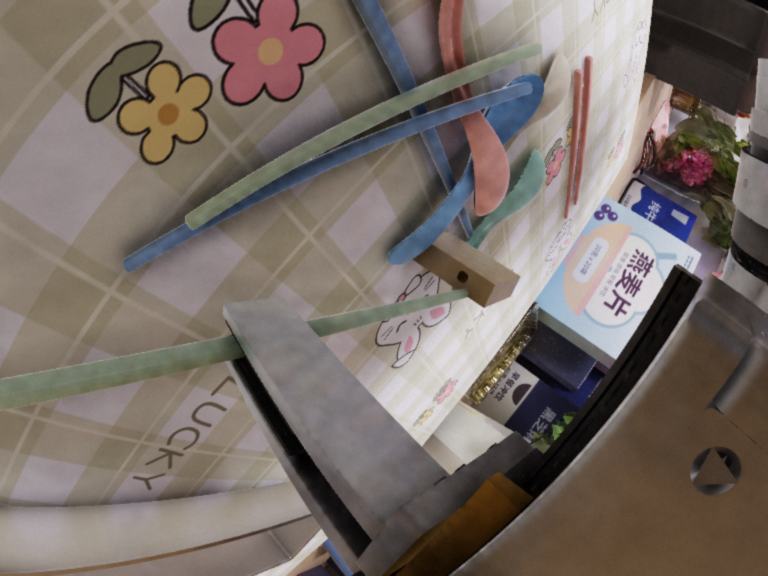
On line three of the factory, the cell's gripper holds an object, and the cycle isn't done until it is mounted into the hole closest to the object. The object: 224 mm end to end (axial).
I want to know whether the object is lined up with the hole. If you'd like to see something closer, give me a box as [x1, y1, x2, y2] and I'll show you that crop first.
[410, 230, 510, 330]
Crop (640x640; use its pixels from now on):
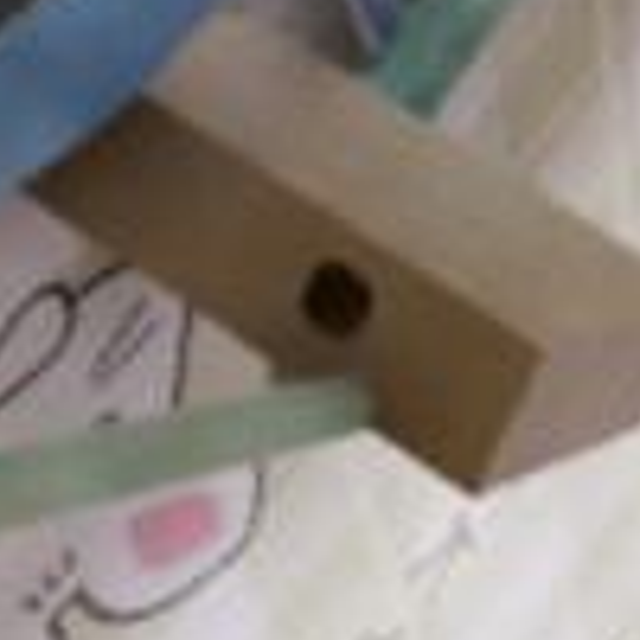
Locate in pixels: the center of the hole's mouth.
[336, 300]
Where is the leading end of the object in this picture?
[352, 404]
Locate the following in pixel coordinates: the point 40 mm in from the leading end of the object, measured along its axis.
[63, 474]
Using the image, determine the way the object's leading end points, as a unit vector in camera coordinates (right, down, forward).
[0.70, -0.12, 0.71]
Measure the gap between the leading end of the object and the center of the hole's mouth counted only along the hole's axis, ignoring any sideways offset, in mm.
2 mm
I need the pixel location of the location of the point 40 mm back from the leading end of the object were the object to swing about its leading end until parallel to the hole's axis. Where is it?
[91, 486]
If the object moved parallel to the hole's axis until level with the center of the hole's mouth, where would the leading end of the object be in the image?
[365, 400]
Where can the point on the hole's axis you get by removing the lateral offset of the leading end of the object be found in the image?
[324, 303]
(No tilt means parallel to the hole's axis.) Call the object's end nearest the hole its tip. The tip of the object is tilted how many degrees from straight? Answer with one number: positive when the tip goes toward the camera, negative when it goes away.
+3°
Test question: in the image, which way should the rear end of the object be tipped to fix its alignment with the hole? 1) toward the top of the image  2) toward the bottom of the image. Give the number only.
2
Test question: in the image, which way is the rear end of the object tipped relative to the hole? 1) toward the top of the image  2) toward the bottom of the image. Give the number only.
1
